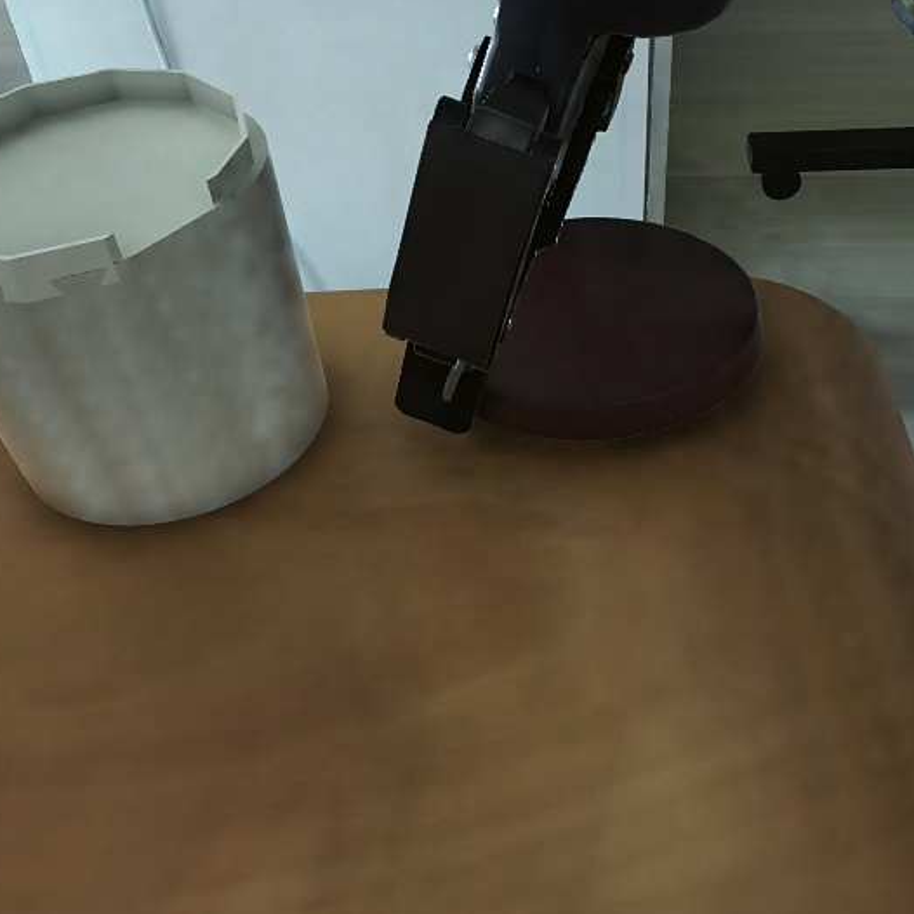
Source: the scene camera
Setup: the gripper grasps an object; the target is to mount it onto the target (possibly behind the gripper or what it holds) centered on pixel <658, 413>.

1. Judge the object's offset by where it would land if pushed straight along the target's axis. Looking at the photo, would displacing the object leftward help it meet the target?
No

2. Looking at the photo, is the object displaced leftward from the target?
Yes

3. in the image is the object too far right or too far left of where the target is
too far left

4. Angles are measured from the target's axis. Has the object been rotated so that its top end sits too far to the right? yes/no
no

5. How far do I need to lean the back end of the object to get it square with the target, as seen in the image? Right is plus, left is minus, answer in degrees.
2°

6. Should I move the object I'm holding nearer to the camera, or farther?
I should move it nearer.
